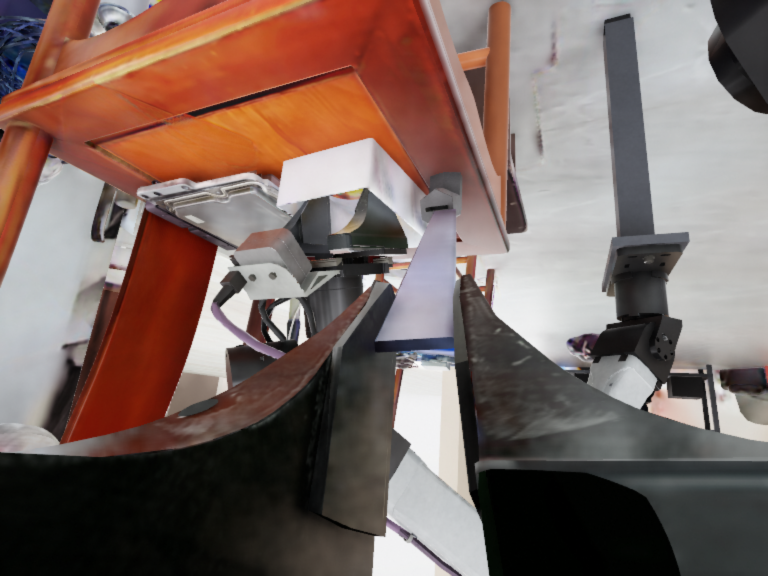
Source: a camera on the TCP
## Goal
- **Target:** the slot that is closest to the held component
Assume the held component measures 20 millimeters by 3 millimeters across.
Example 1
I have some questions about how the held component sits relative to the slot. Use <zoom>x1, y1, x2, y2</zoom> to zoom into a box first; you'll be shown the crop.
<zoom>390, 160, 490, 260</zoom>
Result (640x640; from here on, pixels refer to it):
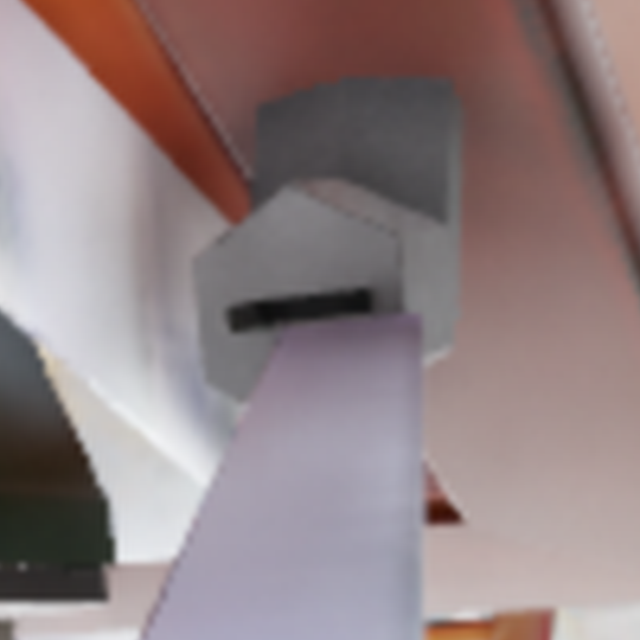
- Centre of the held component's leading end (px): (351, 330)
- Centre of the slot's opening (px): (299, 311)
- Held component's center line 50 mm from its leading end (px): (341, 375)
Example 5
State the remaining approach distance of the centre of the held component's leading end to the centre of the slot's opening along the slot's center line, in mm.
Unclear from this far: about 0 to 27 mm. A closer look would help.
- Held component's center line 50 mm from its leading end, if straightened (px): (254, 361)
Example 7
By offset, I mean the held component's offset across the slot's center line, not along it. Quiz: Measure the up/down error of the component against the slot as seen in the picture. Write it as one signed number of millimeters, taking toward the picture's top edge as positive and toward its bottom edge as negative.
-2 mm
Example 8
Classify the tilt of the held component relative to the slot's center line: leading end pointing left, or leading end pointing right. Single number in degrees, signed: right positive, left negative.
-12
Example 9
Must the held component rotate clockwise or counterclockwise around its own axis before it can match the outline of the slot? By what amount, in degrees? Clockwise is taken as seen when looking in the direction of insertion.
Counterclockwise, 1°
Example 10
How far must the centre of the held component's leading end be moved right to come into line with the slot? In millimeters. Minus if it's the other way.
-8
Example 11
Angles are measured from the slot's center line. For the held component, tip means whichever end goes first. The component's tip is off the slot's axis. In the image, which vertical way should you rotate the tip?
Down
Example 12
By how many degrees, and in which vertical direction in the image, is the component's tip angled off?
2° up
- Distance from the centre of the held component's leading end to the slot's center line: 9 mm
